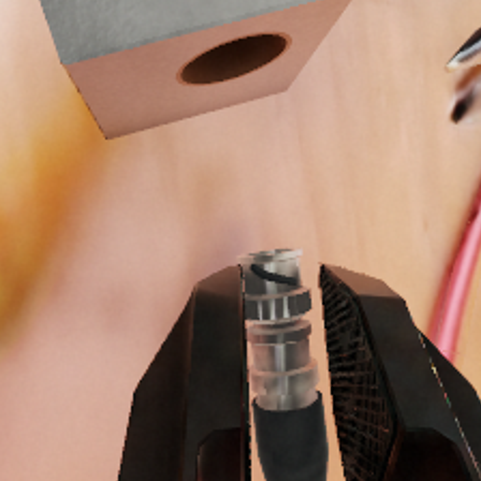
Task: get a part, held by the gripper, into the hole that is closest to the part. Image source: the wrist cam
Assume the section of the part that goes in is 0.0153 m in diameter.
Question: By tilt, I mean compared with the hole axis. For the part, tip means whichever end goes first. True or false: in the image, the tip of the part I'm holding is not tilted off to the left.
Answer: True

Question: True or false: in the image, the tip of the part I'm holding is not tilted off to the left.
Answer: True

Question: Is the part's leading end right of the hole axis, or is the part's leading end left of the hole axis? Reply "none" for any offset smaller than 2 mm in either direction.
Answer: left

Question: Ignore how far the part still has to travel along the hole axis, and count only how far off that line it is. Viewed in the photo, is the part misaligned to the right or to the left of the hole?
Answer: Left

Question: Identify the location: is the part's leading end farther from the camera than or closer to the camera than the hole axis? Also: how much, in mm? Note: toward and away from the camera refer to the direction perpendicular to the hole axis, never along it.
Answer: farther, 2.7 mm

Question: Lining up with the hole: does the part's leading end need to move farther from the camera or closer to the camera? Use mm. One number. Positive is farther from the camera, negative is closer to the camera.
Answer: -2.7
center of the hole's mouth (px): [233, 61]
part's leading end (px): [269, 252]
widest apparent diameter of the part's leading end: 65 px
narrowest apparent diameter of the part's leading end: 5 px
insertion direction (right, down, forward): [-0.28, -0.94, -0.18]
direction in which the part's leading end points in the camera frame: [-0.13, -0.97, -0.20]
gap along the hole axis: 35.1 mm
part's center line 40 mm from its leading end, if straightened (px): [320, 433]
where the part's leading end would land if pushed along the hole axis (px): [217, 71]
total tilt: 9°
